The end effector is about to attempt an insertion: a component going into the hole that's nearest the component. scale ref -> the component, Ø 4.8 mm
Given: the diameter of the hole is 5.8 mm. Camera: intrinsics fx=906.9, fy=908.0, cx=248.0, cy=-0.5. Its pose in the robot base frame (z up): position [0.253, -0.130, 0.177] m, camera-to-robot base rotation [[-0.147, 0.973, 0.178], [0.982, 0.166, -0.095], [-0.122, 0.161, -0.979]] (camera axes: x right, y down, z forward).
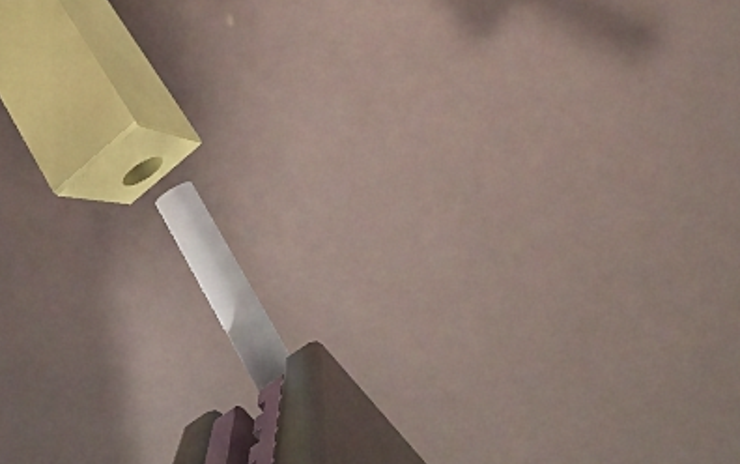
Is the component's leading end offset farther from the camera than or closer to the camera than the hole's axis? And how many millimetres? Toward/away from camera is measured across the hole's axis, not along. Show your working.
Leading end at (173, 193), hole at (142, 171)
Gap along the axis ≈ 6.1 mm
Pushed straight in, it lands at (147, 151)
Its miss has a component of 14.0 px closer to the camera
Scale that way ≈ 3.04 px/mm
Offset = 14.0 / 3.04 = 4.6 mm
Answer: closer, 4.6 mm

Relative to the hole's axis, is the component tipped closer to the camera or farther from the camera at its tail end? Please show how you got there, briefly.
If it were straight, the component would be seen about 71° from end-on
It's seen about 77° from end-on
Its tail end leans 77 - 71 = 6° farther from the camera, so its leading end points closer to the camera
Answer: farther

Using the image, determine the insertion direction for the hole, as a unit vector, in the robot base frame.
[-0.54, -0.70, -0.48]

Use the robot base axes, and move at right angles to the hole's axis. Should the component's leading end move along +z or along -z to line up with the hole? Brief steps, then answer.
Move right ≈ -1.7 mm, along [-0.60, 0.71, -0.37]
Move farther from the camera ≈ 4.6 mm, along [0.60, 0.09, -0.80]
z: -1.7 × -0.37 + 4.6 × -0.8 = -3.1 mm
Answer: -z

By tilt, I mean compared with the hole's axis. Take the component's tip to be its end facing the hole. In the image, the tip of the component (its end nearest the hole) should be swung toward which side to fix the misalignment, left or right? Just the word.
left

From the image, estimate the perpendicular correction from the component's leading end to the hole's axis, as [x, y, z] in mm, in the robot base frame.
[3.8, -0.8, -3.0]

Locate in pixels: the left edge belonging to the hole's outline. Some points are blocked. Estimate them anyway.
(122, 184)

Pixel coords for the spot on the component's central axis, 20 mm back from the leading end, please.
(262, 351)

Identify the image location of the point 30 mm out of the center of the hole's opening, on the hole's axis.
(279, 391)

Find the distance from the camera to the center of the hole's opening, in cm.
11.5 cm

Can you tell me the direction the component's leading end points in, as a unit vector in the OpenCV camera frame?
[-0.51, -0.78, 0.36]

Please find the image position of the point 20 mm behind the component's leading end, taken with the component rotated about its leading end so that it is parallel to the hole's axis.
(269, 344)
